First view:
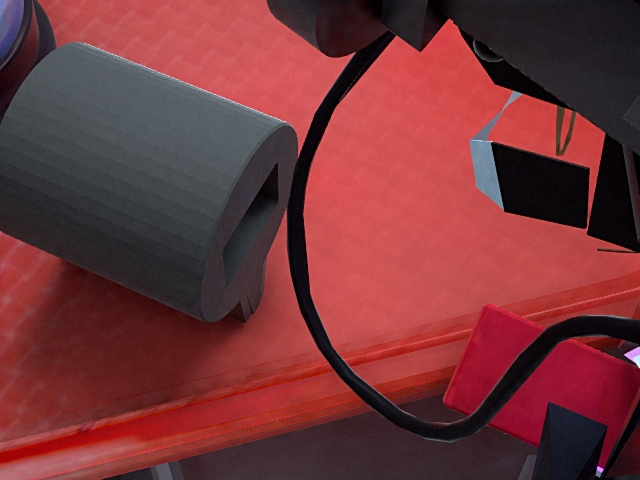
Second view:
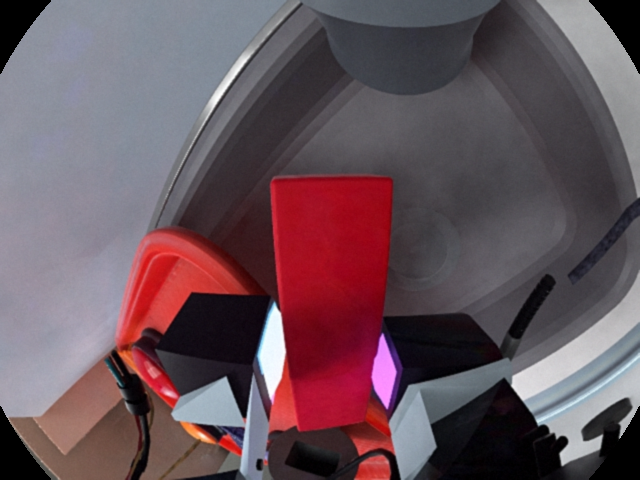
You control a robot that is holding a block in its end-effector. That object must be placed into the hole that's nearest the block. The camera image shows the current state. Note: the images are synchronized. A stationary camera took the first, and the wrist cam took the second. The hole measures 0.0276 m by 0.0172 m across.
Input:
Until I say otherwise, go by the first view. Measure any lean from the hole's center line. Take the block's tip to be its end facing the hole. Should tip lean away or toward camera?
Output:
away

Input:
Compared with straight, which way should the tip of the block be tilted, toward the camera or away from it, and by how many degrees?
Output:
Away from the camera, 6°

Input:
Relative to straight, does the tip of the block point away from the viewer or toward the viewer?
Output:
toward

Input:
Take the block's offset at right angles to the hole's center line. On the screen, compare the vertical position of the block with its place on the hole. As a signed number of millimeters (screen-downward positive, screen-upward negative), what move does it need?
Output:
-8.4 mm

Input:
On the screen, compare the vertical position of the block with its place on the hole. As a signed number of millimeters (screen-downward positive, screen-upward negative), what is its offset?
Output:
+8.4 mm

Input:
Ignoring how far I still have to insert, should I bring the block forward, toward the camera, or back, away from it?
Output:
I should bring it forward.

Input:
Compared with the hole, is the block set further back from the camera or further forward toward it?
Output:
Further back
